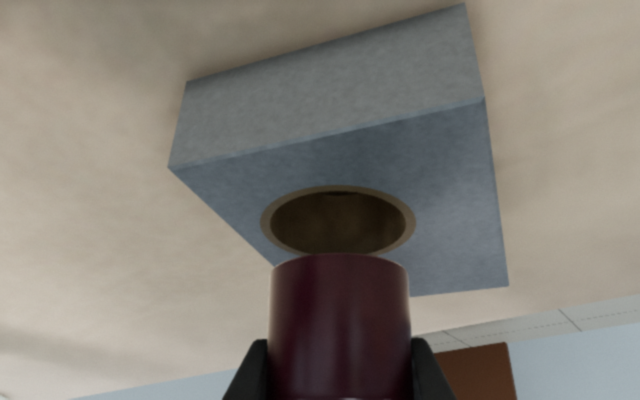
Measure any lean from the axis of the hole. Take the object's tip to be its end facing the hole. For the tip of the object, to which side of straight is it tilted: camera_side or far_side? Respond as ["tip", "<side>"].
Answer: ["tip", "camera_side"]
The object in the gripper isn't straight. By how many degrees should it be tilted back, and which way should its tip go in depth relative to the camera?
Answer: 5°, tip away from the camera
